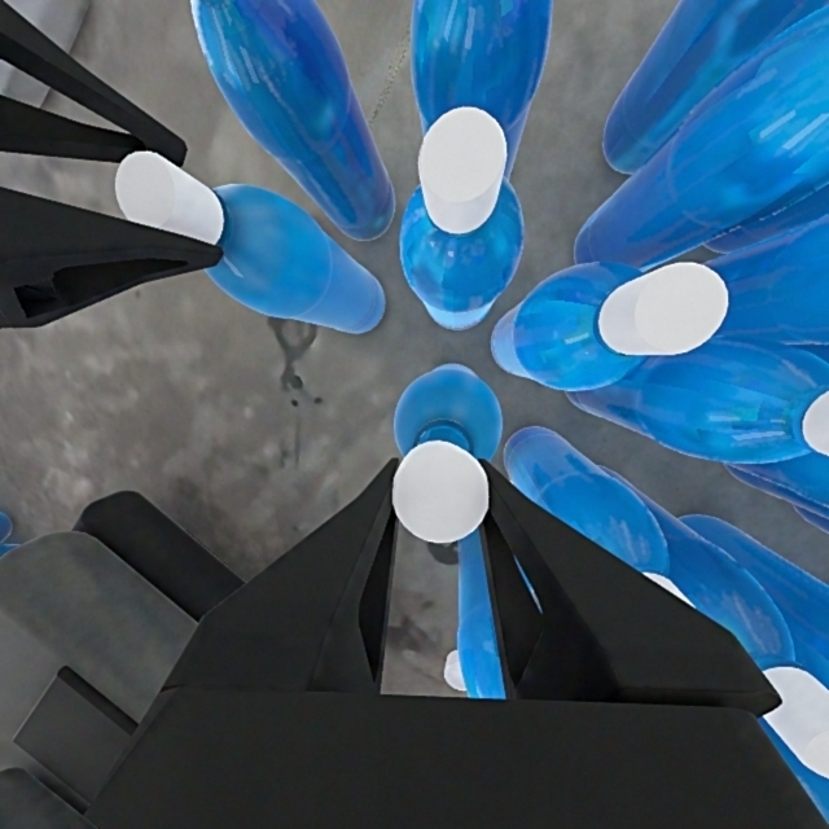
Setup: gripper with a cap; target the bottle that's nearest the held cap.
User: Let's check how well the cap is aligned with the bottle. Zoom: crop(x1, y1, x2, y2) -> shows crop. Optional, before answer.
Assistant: crop(360, 400, 510, 550)
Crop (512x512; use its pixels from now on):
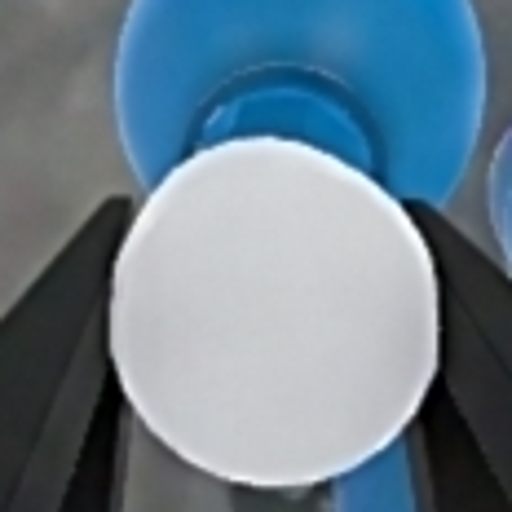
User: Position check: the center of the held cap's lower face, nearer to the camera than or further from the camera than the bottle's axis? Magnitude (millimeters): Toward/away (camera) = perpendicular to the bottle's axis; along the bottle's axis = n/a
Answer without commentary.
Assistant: nearer, 0.1 mm
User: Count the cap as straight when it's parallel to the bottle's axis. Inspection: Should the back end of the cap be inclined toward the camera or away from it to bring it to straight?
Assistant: The back end should be inclined 14.4° away from the camera.
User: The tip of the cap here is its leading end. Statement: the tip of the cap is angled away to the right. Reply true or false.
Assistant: false
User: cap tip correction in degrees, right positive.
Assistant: 4.5
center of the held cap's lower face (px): (262, 272)
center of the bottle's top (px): (273, 225)
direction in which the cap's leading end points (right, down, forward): [0.03, 0.04, 1.00]
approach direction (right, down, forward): [0.14, -0.19, 0.97]
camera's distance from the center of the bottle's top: 13.1 cm
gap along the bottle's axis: 15.3 mm
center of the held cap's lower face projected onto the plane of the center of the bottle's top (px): (270, 223)
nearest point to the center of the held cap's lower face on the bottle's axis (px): (266, 274)
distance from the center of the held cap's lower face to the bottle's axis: 0.4 mm
